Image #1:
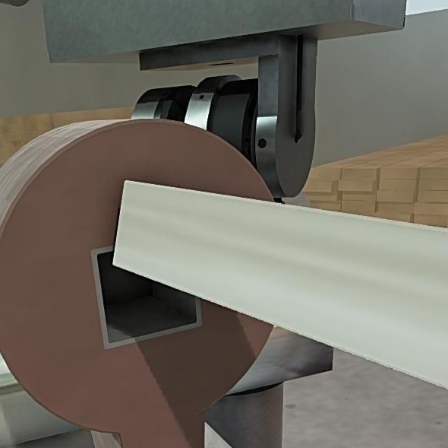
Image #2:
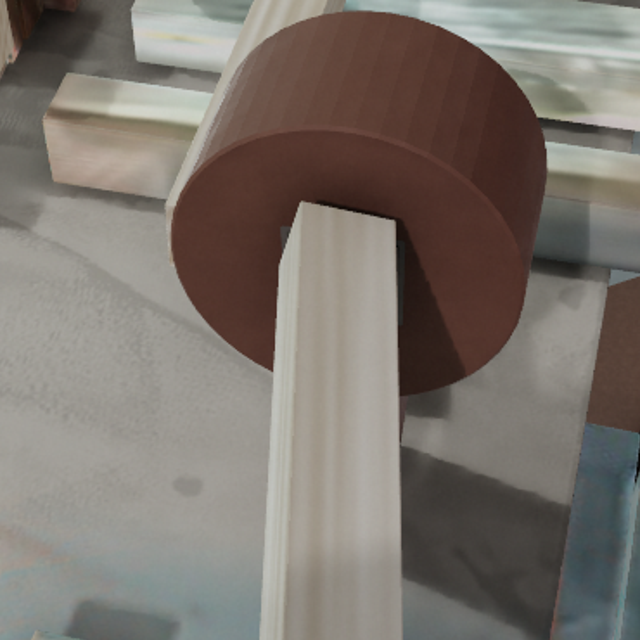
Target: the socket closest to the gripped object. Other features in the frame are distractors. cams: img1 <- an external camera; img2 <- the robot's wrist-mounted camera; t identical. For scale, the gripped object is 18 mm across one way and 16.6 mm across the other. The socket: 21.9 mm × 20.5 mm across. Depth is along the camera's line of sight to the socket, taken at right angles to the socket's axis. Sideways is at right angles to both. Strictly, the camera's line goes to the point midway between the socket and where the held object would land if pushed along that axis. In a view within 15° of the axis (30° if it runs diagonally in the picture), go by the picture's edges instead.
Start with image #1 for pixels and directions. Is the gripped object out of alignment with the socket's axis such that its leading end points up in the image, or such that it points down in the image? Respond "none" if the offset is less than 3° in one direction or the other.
Down

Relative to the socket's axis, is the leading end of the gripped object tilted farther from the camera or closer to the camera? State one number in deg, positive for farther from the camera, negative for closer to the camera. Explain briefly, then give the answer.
If it were straight, the gripped object would be seen about 24° from end-on
It's seen about 35° from end-on
Its back end leans 35 - 24 = 11° farther from the camera, so its leading end points closer to the camera
Answer: -11

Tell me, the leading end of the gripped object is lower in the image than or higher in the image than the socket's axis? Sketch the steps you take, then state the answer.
Leading end at (154, 227), socket at (149, 290)
Gap along the axis ≈ 6.4 mm
Pushed straight in, it lands at (143, 223)
Its miss has a component of 57.5 px up in the image
Scale that way ≈ 4.65 px/mm
Offset = 57.5 / 4.65 = 12.4 mm
Answer: Higher

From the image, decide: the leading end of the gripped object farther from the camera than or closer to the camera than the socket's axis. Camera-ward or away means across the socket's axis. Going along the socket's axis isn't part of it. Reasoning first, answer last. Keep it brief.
Image #1: leading end at (154, 227), socket at (149, 290)
Image #2: leading end at (336, 242), socket at (343, 277)
Let g be the gap along the axis, d the offset away from image #1's camera, and s the offset downward in image #1
s ≈ -12.4 mm
In image #1 it looks -5.7 mm out along the axis: 0.43 g + 0.9 d + 0.09 s = -5.7
In image #2 it looks -5.8 mm out along the axis: 0.71 g + 0.26 d + 0.66 s = -5.8
Solving: g = 6.3 mm, d = -8.1 mm
Answer: Closer

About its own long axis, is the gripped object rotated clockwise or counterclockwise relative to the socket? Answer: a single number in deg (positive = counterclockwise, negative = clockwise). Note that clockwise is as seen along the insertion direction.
-17
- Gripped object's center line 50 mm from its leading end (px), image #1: (352, 276)
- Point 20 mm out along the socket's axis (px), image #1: (187, 313)
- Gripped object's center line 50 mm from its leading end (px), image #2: (332, 458)
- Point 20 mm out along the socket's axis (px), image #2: (320, 349)
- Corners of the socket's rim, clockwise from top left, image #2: (286, 230), (398, 244), (396, 321), (291, 307)
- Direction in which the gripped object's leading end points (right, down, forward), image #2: [0.04, -0.82, 0.57]
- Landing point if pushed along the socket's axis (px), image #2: (343, 219)

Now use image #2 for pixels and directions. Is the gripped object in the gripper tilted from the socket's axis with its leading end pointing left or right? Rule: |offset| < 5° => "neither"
Left

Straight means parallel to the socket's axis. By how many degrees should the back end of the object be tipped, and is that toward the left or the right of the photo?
12°, toward the left.
